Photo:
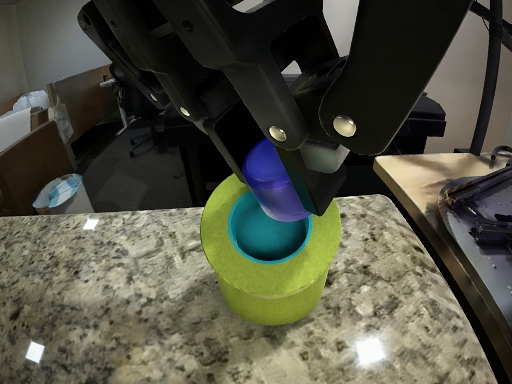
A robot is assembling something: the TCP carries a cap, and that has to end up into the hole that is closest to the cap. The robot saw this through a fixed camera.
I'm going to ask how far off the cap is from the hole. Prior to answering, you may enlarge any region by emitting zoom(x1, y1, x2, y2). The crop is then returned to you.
zoom(190, 130, 380, 320)
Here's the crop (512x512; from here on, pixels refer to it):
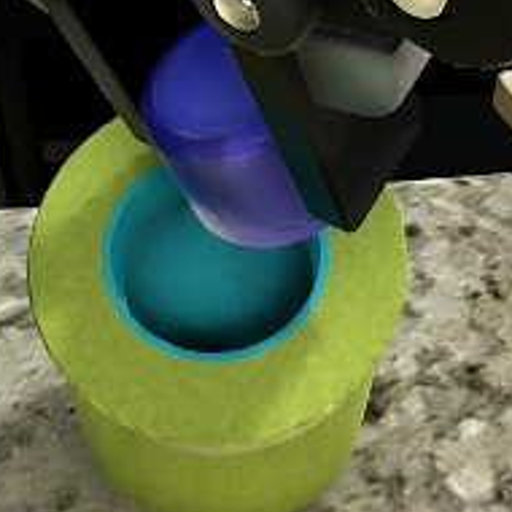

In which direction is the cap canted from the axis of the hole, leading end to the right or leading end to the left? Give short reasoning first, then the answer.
Leading end at [278, 166]
20 mm back along its center line: [239, 82]
If it were straight, that would be at [282, 98]
The difference has a component of 42.0 px to the left
At about 7.15 px/mm, that's 42.0 / 7.15 = 5.9 mm
Its tail end leans asin(5.9 / 20) = 17° that way, so its leading end points to the right
Final answer: right

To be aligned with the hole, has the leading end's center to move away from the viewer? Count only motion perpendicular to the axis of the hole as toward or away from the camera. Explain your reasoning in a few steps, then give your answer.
Leading end at [278, 166], hole at [214, 249]
Gap along the axis ≈ 8.0 mm
Pushed straight in, it lands at [276, 188]
Its miss has a component of 59.8 px away from the viewer
Scale that way ≈ 5.41 px/mm
Offset = 59.8 / 5.41 = 11.1 mm
Final answer: no

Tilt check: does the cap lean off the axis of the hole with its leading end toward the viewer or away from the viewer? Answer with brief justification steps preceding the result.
Leading end at [278, 166]
20 mm back along its center line: [239, 82]
If it were straight, that would be at [282, 98]
The difference has a component of 21.1 px away from the viewer
At about 5.92 px/mm, that's 21.1 / 5.92 = 3.6 mm
Its tail end leans asin(3.6 / 20) = 10° that way, so its leading end points toward the viewer
Final answer: toward

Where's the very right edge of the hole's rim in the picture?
[320, 246]

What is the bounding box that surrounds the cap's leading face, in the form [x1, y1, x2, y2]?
[190, 95, 371, 248]

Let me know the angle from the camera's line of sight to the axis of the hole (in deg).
21°

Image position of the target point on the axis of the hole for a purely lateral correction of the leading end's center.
[212, 230]
